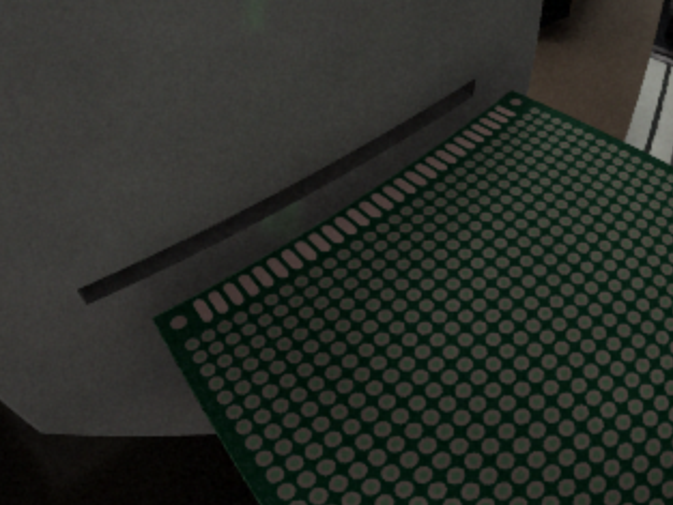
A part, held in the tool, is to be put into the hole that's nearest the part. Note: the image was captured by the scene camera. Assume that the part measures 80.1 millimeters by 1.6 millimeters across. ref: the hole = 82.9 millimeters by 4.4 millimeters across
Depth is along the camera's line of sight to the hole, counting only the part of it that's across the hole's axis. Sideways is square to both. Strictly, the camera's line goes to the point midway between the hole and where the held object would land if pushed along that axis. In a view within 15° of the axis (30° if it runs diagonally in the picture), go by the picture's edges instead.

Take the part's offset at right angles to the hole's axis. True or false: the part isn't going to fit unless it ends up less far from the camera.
True

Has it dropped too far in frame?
No

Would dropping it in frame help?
Yes

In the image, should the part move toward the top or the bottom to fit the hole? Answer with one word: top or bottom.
bottom

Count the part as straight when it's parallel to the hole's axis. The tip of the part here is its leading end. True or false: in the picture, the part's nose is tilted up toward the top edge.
False

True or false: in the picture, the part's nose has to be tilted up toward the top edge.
True

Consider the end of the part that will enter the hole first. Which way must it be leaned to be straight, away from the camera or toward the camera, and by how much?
Toward the camera, 6.2°

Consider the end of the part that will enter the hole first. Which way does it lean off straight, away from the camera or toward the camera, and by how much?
Away from the camera, 6.2°
